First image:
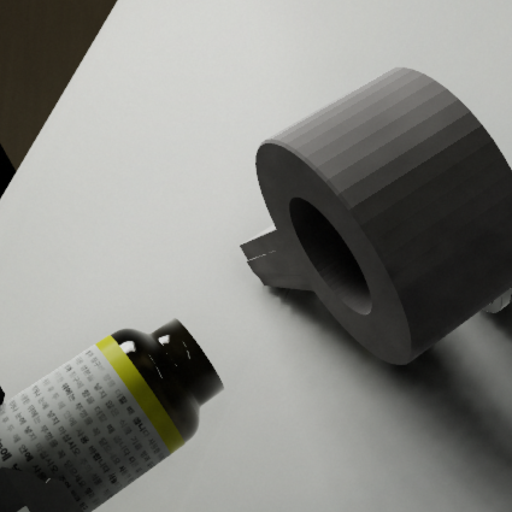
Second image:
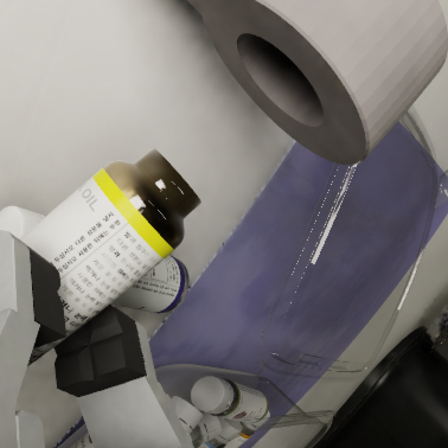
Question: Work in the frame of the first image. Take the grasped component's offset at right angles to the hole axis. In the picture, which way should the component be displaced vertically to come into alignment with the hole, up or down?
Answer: Up

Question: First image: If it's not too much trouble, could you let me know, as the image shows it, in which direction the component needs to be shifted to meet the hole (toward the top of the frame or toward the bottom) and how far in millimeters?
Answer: Toward the top of the frame, 2 mm

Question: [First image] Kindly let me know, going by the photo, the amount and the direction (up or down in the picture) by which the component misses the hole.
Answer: Down, 2 mm
